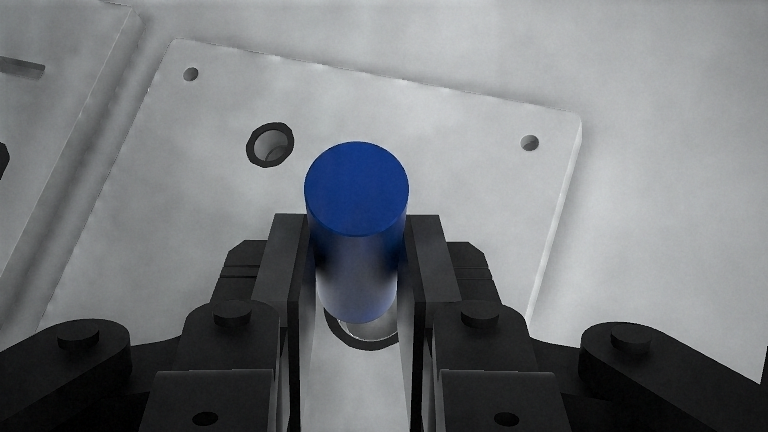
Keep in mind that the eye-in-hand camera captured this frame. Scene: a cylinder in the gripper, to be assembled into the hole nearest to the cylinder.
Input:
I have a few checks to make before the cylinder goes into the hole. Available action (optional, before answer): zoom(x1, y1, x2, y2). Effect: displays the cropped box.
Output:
zoom(120, 112, 440, 432)
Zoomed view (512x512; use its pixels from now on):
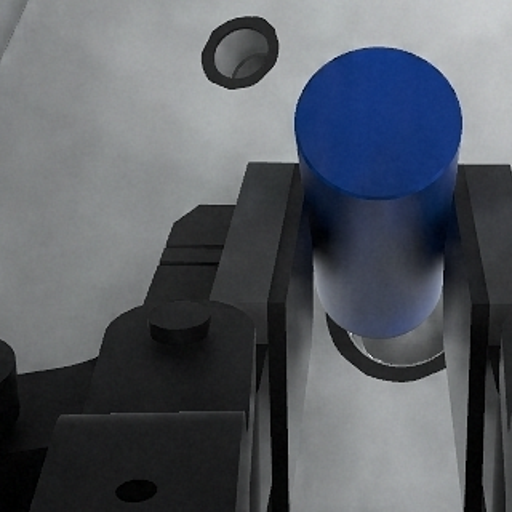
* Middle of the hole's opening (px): (405, 305)
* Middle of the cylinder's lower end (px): (379, 278)
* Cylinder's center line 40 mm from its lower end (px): (378, 157)
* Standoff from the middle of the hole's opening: 17 mm
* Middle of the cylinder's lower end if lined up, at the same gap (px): (375, 264)
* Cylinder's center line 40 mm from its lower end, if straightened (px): (286, 152)
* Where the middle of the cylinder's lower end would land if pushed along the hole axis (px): (408, 318)
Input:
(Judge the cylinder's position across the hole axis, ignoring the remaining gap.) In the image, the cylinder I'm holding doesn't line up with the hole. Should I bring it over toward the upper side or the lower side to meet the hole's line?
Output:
upper
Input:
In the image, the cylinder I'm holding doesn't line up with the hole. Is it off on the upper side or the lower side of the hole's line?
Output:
lower
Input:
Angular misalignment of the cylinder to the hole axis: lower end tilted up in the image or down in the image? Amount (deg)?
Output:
Up, 1°
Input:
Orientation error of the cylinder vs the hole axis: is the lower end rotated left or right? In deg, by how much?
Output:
Left, 13°
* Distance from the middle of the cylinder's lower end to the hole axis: 2 mm
